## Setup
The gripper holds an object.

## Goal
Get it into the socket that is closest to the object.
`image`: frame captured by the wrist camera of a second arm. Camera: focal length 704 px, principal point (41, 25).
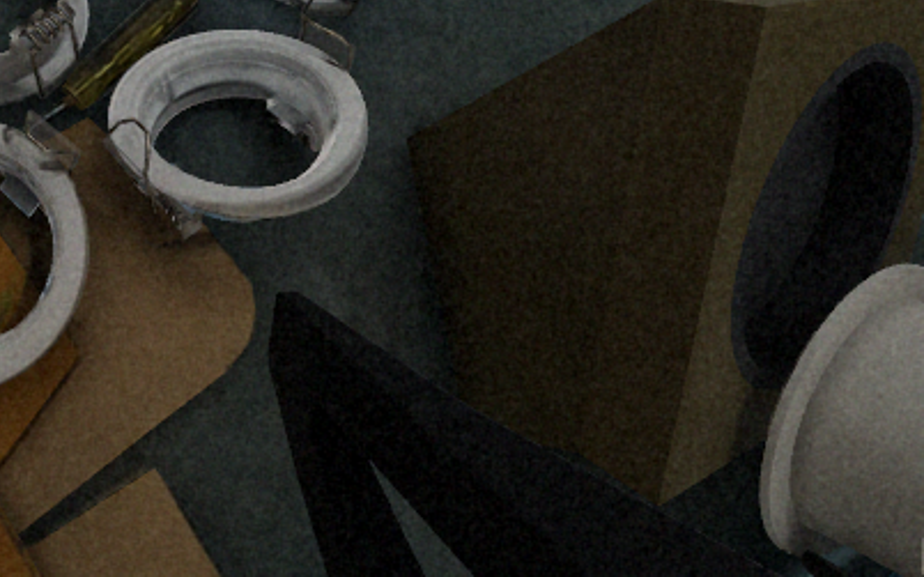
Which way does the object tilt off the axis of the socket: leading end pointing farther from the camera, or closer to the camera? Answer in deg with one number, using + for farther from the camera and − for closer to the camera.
+5
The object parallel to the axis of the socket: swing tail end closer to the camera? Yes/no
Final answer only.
no
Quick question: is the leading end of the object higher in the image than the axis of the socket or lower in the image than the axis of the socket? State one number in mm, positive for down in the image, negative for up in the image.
+32.5
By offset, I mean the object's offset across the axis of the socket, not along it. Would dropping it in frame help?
No
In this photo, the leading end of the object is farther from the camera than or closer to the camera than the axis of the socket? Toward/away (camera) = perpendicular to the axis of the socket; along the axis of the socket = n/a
farther
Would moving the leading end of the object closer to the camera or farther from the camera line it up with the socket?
closer
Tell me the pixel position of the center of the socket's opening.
(832, 221)
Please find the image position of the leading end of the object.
(851, 408)
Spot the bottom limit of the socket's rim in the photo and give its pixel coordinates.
(768, 372)
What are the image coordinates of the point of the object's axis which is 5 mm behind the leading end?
(887, 425)
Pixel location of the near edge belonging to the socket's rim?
(772, 186)
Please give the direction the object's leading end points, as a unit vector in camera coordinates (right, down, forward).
[-0.34, -0.16, 0.93]
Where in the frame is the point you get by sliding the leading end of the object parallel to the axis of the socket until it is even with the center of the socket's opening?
(805, 386)
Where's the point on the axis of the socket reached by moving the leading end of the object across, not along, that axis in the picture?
(883, 237)
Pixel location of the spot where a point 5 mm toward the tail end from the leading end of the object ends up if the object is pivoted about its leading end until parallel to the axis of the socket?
(888, 425)
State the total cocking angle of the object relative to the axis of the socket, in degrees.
5
